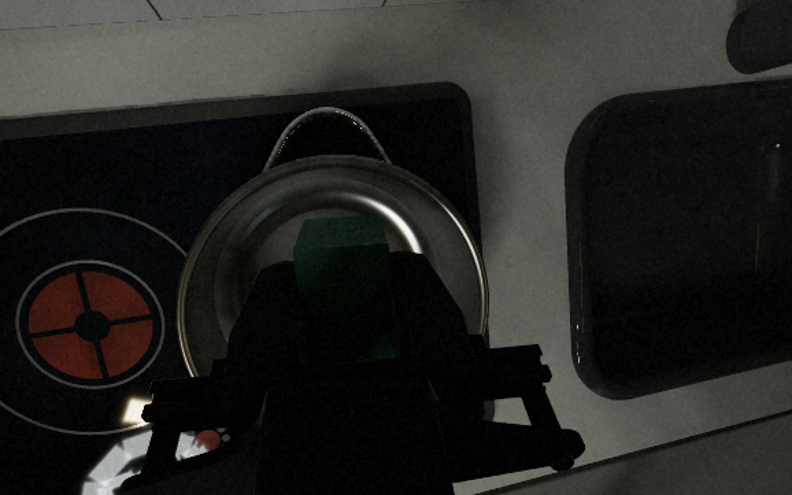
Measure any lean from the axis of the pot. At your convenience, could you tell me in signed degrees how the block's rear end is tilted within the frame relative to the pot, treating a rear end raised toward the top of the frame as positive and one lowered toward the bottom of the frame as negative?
-9°
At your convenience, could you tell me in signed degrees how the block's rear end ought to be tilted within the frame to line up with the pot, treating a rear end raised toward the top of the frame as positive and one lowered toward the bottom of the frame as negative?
+9°
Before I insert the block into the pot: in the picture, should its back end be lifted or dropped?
Lifted
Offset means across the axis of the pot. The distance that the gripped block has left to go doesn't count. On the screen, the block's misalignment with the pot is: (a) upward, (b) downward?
(a) upward
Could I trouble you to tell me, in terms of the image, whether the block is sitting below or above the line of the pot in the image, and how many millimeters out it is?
Above, 20.9 mm
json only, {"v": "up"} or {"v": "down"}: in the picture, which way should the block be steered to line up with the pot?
{"v": "down"}
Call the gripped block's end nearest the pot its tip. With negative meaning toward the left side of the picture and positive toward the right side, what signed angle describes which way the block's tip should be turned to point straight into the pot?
-6°
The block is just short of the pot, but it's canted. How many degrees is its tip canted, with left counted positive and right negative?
-6°
